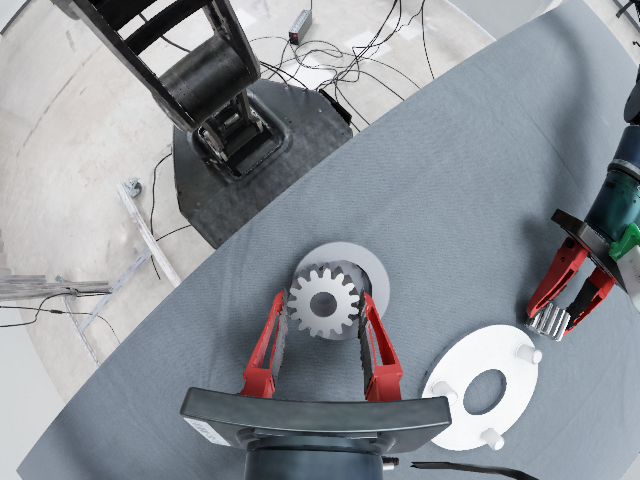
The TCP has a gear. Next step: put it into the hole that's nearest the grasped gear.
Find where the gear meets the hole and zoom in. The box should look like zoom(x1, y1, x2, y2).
zoom(260, 210, 430, 380)
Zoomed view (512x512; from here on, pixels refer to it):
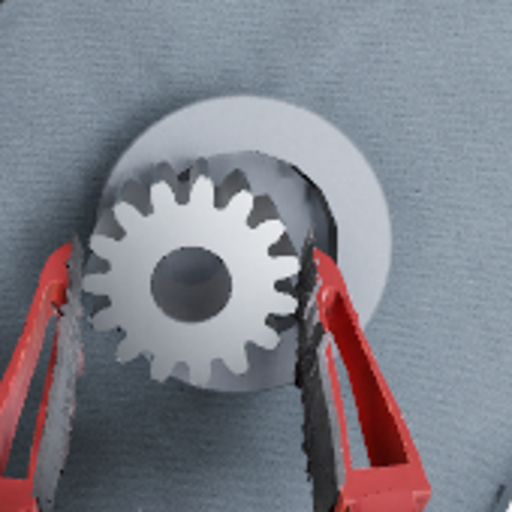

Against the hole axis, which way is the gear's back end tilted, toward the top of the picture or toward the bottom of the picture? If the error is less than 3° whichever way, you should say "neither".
down

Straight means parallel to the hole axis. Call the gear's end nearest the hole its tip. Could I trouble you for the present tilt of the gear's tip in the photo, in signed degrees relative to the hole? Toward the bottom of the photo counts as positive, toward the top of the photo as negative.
-8°
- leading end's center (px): (190, 252)
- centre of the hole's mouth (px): (243, 247)
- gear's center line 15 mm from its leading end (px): (191, 270)
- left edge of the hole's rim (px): (145, 247)
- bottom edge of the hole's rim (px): (242, 341)
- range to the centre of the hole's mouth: 19.1 cm
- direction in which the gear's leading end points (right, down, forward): [0.01, -0.06, 1.00]

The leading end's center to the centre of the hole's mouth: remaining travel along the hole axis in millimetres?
Unclear when looking along the axis: about 0 to 19 mm. A look from the side would help.
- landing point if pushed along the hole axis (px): (191, 249)
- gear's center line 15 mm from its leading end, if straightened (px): (190, 260)
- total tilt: 8°
